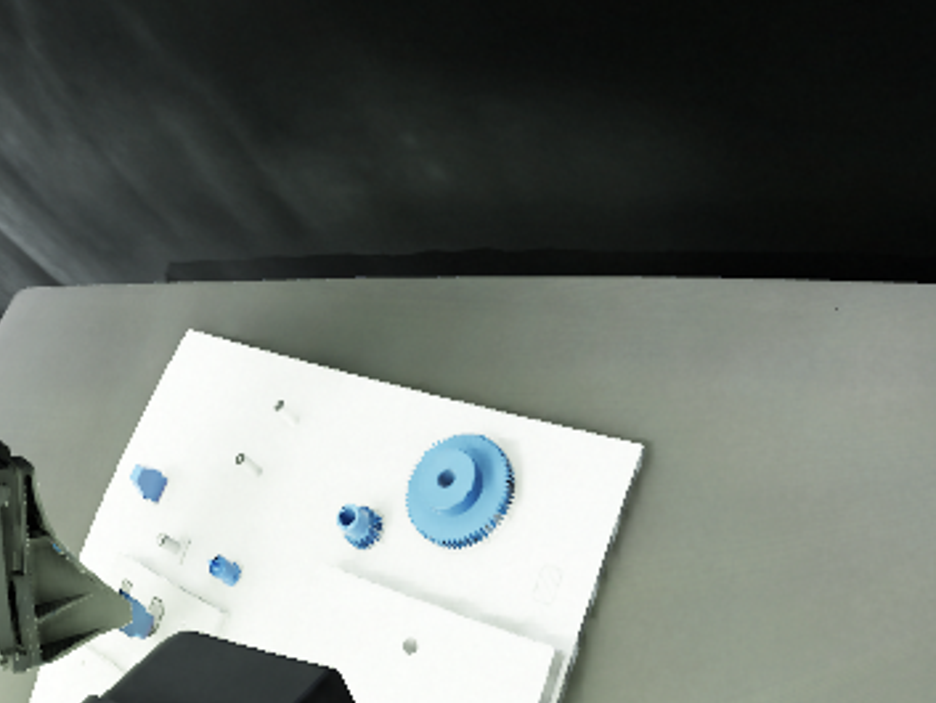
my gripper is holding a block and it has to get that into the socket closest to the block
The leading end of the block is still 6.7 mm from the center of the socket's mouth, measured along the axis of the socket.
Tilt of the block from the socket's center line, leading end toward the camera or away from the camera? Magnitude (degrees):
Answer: Unclear from this view: somewhere between 19 deg toward and 12 deg away. A closer look or another angle would help.

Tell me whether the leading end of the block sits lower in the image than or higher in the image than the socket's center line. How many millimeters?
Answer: lower, 6.8 mm

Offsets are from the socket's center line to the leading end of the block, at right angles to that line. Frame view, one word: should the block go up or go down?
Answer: up

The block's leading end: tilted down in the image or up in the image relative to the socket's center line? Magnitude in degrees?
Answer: Hard to tell from this view: somewhere between 18 deg up and 13 deg down. I'd look again from closer, or from another side.

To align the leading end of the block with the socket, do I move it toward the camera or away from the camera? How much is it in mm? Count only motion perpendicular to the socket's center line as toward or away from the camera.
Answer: Can't tell exactly from this view: somewhere between 1.0 mm toward and 10.0 mm away. A closer look or another angle would help.

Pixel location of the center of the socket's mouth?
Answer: (153, 617)

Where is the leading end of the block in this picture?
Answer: (147, 627)

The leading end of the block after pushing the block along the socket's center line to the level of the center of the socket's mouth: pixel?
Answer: (154, 630)

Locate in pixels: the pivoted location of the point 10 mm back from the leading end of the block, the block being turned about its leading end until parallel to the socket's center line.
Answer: (135, 621)
